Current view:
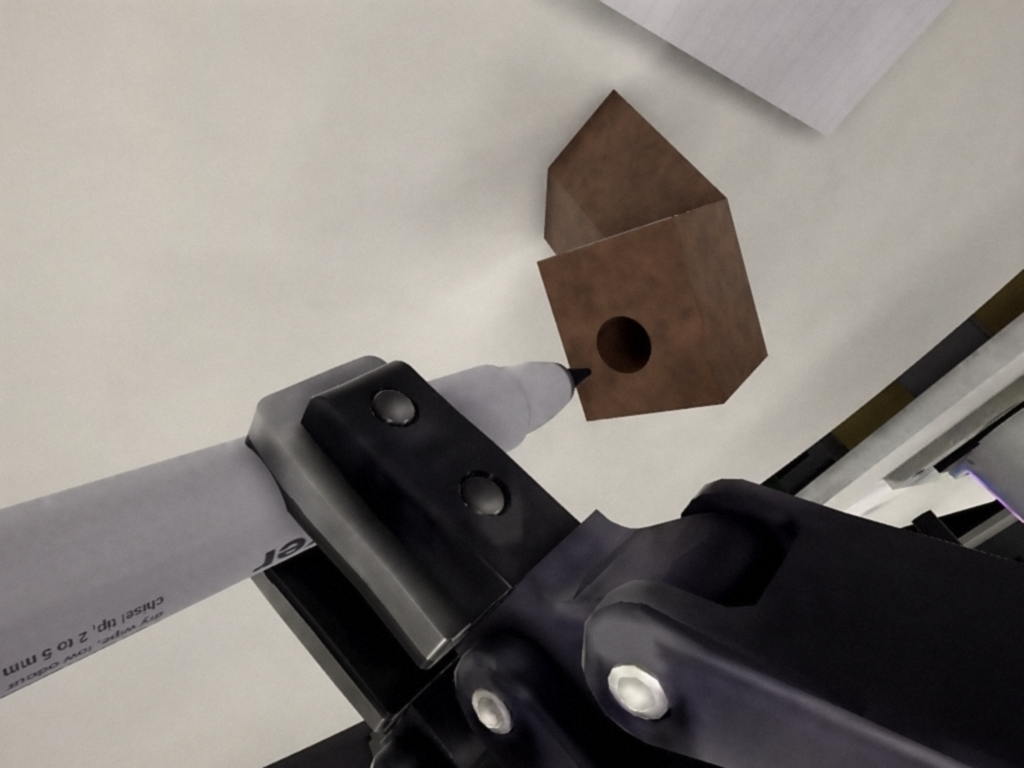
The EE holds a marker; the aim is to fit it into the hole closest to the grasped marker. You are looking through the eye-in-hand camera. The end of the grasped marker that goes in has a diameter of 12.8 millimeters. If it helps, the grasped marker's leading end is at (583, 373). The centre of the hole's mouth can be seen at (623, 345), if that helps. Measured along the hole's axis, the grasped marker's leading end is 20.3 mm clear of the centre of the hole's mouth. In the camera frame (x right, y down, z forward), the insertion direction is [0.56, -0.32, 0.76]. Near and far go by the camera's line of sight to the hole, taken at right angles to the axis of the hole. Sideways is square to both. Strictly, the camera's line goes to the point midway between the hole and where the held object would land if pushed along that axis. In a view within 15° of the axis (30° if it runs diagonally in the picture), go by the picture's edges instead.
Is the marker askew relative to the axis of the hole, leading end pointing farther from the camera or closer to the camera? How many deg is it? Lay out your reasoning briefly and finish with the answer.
Leading end at (583, 373)
50 mm back along its center line: (395, 446)
If it were straight, that would be at (424, 476)
The difference has a component of 11.2 px farther from the camera
At about 4.18 px/mm, that's 11.2 / 4.18 = 2.7 mm
Its rear end leans asin(2.7 / 50) = 3° that way, so its leading end points closer to the camera
Final answer: Closer, 3 degrees
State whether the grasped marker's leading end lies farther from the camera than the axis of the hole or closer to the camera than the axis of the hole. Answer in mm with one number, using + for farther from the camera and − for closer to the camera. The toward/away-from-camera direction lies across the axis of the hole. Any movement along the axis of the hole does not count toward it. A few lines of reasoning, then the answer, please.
Leading end at (583, 373), hole at (623, 345)
Gap along the axis ≈ 20.3 mm
Pushed straight in, it lands at (624, 346)
Its miss has a component of 0.6 px closer to the camera
Scale that way ≈ 3.77 px/mm
Offset = 0.6 / 3.77 = 0.2 mm
Final answer: -0.2
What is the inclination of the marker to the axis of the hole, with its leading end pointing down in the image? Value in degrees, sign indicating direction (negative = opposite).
7
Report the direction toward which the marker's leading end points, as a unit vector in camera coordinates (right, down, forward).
[0.66, -0.24, 0.72]
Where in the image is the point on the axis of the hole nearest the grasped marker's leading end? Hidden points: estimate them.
(581, 372)
